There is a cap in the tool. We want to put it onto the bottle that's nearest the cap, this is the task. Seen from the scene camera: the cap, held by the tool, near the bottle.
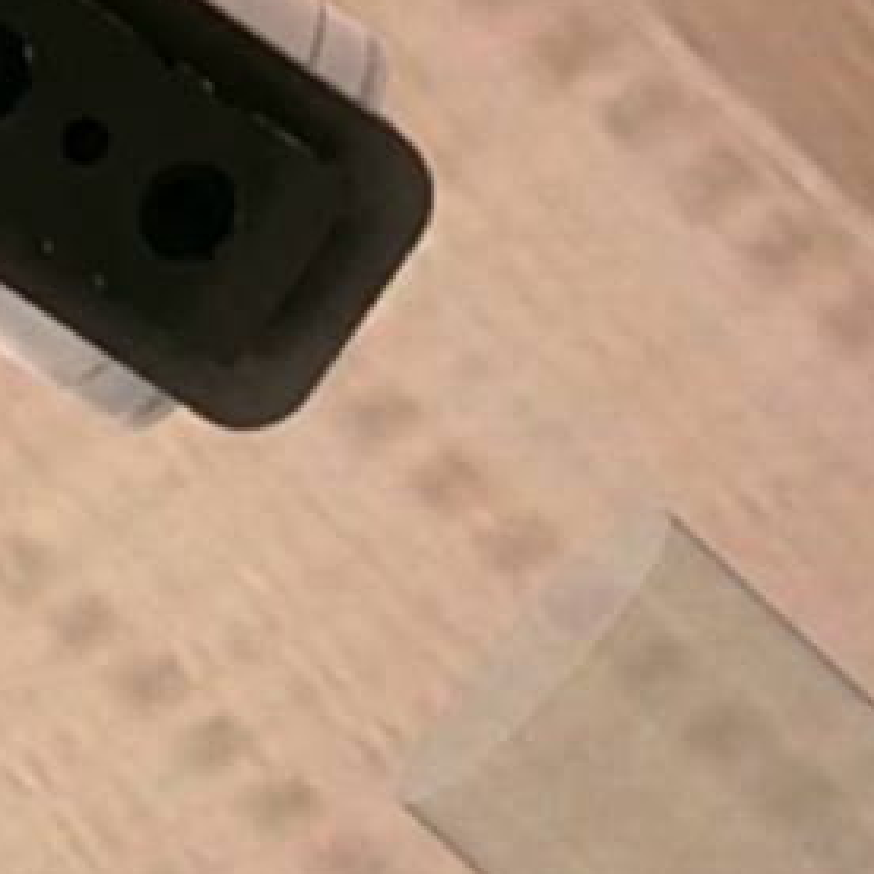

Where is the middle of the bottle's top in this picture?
[532, 655]
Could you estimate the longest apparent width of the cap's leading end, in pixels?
463
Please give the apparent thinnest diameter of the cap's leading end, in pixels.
108
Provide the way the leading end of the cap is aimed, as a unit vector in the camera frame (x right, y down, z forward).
[0.82, 0.54, 0.21]
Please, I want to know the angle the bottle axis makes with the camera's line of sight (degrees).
79
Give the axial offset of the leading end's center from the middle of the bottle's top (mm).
31.3
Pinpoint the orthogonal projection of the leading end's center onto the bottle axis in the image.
[183, 334]
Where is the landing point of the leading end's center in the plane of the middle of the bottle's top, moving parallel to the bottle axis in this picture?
[596, 552]
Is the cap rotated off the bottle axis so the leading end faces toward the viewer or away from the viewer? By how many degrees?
6° away
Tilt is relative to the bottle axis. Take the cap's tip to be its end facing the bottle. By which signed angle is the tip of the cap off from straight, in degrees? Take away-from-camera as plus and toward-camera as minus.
+6°
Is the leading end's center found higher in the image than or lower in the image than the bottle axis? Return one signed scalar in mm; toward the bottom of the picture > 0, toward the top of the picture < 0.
-7.9
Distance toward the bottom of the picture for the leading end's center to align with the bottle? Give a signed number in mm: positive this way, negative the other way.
7.9
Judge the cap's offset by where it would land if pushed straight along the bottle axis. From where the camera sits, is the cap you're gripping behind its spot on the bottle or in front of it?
Behind
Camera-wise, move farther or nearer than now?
Nearer
